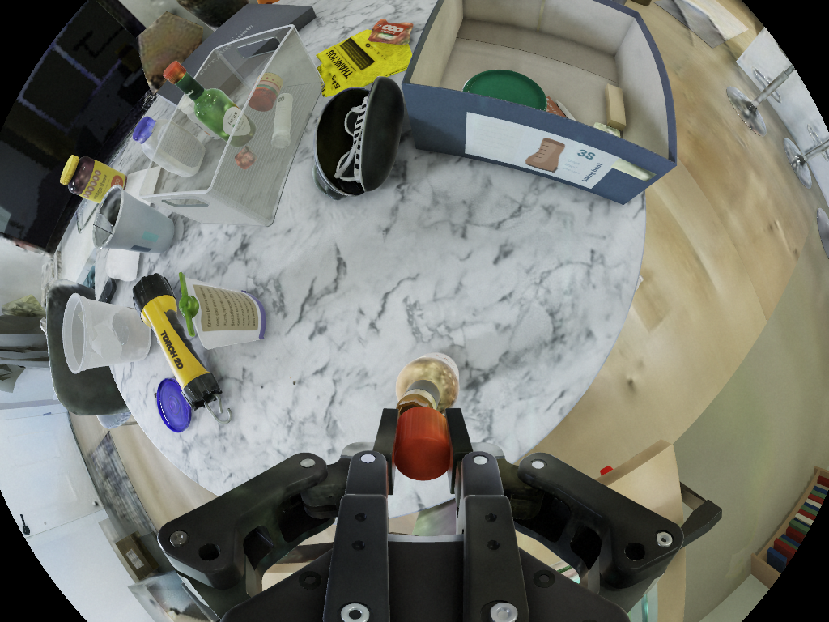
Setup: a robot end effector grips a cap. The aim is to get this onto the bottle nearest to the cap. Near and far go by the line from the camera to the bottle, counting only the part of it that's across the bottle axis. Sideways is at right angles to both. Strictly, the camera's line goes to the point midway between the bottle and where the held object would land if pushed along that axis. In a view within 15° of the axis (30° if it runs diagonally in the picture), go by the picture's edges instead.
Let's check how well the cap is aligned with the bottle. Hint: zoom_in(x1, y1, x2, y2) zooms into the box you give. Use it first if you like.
zoom_in(360, 380, 480, 500)
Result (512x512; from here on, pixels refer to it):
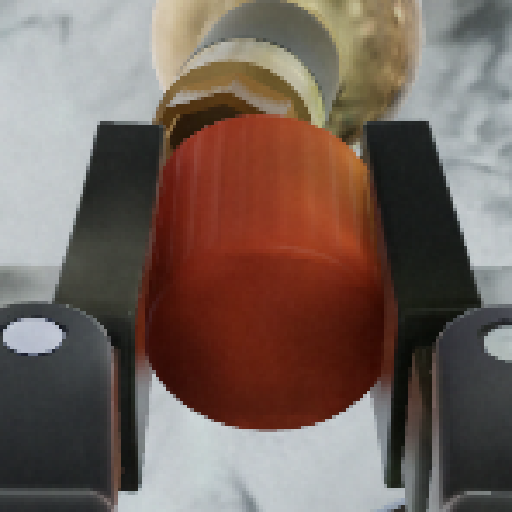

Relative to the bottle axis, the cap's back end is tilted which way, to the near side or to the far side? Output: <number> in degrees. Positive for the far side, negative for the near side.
11

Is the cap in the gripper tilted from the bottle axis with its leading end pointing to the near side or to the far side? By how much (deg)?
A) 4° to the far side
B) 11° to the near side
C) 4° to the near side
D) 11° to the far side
B
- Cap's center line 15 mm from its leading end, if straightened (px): (249, 257)
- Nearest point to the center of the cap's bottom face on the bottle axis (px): (198, 211)
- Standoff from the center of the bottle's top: 16.2 mm
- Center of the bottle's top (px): (219, 170)
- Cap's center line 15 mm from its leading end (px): (265, 292)

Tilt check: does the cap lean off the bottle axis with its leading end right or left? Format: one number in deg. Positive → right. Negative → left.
-10

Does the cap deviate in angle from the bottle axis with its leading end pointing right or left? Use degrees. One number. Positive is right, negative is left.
-10

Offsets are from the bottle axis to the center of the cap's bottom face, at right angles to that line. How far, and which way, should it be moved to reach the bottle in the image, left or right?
6.4 mm left
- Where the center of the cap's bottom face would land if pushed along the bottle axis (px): (281, 168)

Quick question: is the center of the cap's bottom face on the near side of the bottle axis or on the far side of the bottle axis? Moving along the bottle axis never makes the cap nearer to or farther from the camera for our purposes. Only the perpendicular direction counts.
Near side

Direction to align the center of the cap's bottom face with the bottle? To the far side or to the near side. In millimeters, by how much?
Far side, 3.0 mm
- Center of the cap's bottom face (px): (266, 210)
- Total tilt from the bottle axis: 15°
